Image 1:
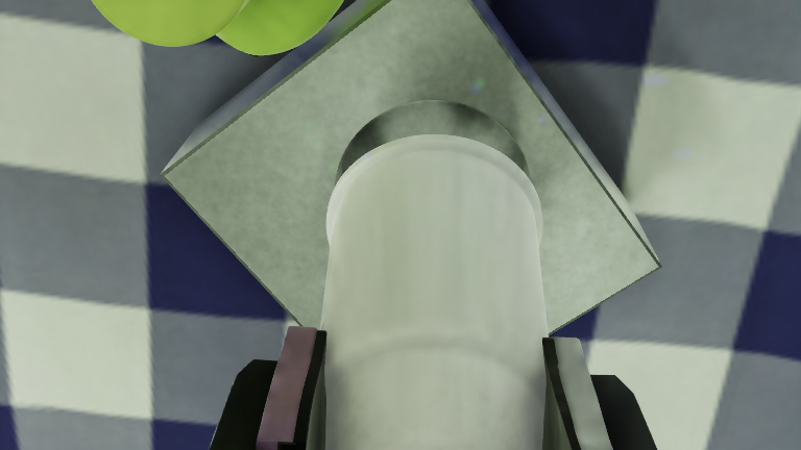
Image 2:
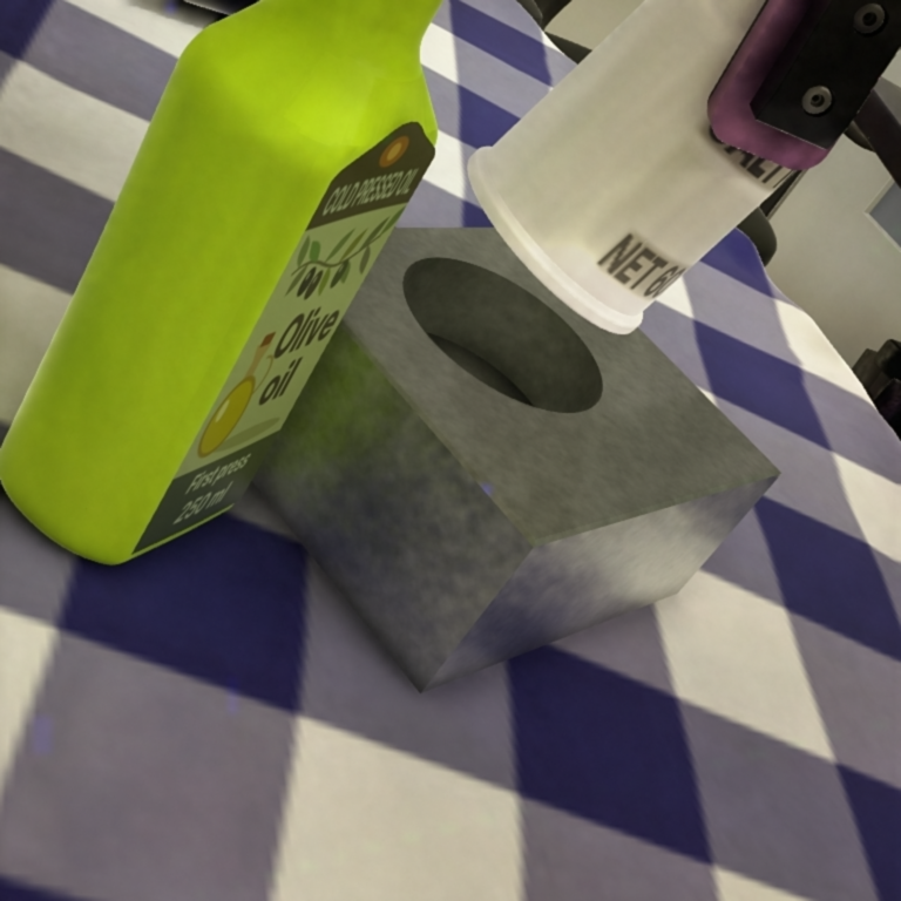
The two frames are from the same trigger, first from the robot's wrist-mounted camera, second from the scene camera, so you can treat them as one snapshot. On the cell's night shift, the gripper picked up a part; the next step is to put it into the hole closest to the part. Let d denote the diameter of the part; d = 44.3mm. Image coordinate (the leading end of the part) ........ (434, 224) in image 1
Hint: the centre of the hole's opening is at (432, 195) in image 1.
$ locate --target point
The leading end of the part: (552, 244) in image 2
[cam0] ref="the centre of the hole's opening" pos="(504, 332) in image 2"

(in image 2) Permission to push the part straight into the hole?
No. Tilt the part's back end 12 degrees to the left and 6 degrees nearer to the camera, pivoting on its leading end. Shift the part 2.1 mm to the right and 0.8 mm further from the camera. Then push it straight in.
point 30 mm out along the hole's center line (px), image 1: (433, 253)
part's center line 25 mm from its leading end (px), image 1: (433, 307)
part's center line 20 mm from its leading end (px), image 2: (630, 170)
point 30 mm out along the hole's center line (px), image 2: (588, 210)
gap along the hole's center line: 20.9 mm
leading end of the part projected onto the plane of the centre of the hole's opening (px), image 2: (495, 327)
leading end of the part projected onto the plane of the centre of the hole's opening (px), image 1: (433, 186)
